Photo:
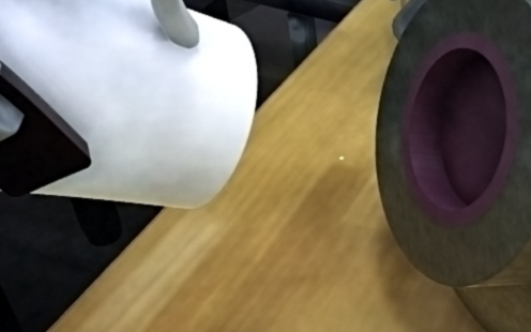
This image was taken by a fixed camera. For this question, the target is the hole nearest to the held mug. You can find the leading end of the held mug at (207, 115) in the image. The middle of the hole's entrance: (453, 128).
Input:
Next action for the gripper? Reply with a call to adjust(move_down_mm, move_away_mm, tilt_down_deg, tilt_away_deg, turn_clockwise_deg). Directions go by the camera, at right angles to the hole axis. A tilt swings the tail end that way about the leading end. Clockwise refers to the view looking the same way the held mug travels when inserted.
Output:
adjust(-4.1, -8.0, 7, 7, 0)
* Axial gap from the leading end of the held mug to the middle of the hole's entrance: 97 mm
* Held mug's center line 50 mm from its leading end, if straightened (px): (39, 99)
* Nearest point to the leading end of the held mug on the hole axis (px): (216, 103)
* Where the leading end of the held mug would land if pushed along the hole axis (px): (441, 137)
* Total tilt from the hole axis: 10°
